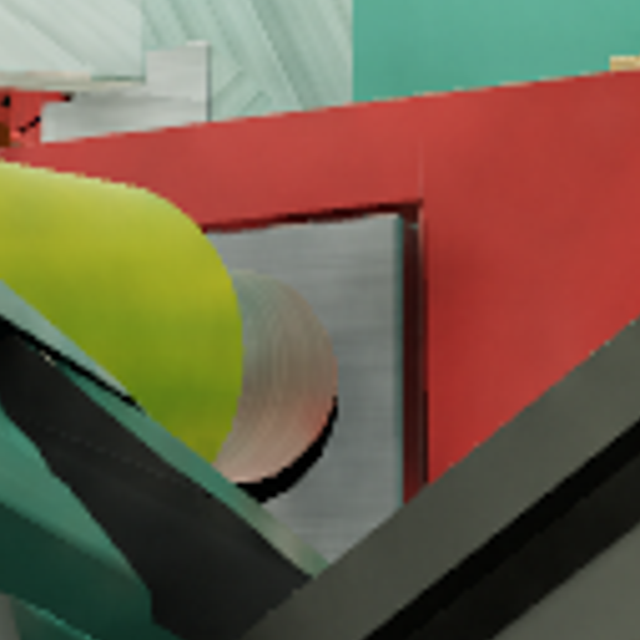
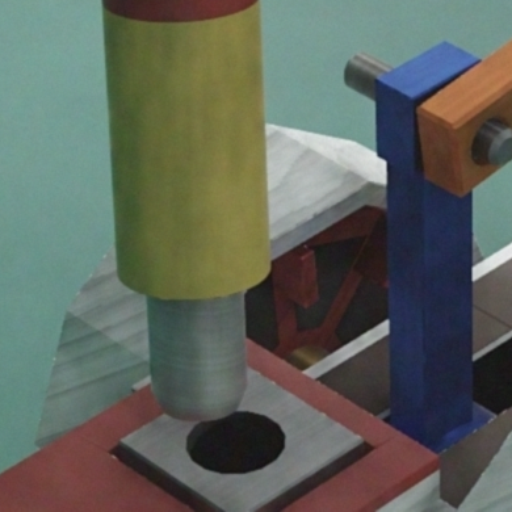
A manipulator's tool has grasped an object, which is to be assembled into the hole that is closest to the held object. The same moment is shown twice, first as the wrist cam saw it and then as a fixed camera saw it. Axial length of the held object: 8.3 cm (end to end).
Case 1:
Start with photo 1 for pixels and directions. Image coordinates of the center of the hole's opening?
(238, 405)

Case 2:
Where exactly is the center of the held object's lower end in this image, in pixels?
(262, 379)

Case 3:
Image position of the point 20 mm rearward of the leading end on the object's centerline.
(103, 360)

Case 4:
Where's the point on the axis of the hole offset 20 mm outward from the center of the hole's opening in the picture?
(128, 332)

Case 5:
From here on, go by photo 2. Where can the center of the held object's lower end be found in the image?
(200, 404)

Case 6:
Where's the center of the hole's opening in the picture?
(235, 442)

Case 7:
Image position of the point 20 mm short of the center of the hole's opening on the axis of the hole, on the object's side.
(229, 334)

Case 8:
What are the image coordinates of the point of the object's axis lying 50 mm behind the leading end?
(184, 79)

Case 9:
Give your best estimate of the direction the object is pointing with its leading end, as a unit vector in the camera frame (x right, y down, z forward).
[0.04, 0.93, 0.37]

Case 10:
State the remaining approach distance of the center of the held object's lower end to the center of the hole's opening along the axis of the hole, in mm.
10 mm

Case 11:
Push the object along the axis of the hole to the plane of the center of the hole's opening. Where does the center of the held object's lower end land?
(203, 456)

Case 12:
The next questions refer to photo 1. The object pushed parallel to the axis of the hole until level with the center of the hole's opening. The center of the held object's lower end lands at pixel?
(312, 413)

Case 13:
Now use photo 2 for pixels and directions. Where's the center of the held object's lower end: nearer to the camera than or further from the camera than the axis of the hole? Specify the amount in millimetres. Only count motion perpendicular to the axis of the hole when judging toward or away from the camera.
nearer, 3 mm

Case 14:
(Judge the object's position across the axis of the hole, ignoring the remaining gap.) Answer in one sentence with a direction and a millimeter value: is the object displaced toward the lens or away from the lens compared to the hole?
It is displaced 3 mm toward the lens.

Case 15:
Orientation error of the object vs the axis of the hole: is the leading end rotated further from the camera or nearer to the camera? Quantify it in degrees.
nearer, 14 degrees

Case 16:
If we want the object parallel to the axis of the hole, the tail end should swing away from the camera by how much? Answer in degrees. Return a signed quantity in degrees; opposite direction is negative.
-14

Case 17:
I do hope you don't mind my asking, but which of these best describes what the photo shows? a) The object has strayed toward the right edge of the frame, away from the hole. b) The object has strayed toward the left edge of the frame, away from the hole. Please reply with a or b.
b

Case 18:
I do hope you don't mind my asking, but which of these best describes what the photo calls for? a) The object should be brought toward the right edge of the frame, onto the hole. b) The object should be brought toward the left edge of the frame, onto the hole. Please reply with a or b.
a

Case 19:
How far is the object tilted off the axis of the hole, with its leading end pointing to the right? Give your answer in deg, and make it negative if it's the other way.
-1

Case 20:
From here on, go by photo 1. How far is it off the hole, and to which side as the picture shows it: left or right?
5 mm to the right

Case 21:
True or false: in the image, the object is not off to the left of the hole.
True
